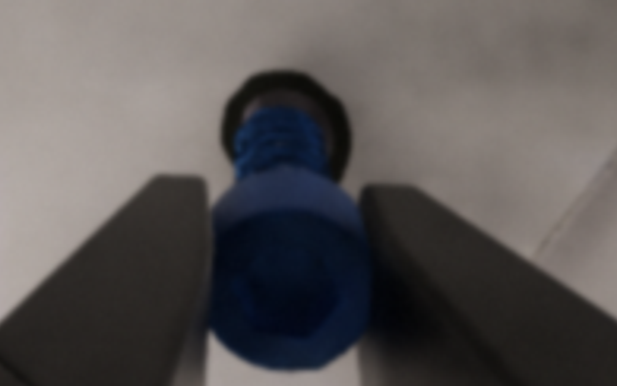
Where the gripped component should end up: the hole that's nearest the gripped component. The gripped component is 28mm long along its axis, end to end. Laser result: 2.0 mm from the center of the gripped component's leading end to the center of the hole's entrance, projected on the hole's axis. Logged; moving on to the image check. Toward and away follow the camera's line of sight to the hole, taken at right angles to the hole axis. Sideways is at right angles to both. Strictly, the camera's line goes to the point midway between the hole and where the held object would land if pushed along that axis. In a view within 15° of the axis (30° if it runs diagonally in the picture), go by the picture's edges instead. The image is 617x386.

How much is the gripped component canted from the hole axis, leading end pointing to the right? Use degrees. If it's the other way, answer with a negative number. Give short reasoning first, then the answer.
Leading end at (279, 146)
20 mm back along its center line: (285, 244)
If it were straight, that would be at (227, 237)
The difference has a component of 54.1 px to the right
At about 13.26 px/mm, that's 54.1 / 13.26 = 4.1 mm
Its back end leans asin(4.1 / 20) = 12° that way, so its leading end points to the left
Answer: -12
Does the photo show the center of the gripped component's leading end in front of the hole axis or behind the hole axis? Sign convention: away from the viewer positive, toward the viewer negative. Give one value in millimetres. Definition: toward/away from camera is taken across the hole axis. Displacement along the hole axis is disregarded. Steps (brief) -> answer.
Leading end at (279, 146), hole at (285, 136)
Gap along the axis ≈ 2.0 mm
Pushed straight in, it lands at (284, 138)
Its miss has a component of 2.4 px away from the viewer
Scale that way ≈ 10.01 px/mm
Offset = 2.4 / 10.01 = 0.2 mm
Answer: 0.2
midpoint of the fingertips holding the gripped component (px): (264, 244)
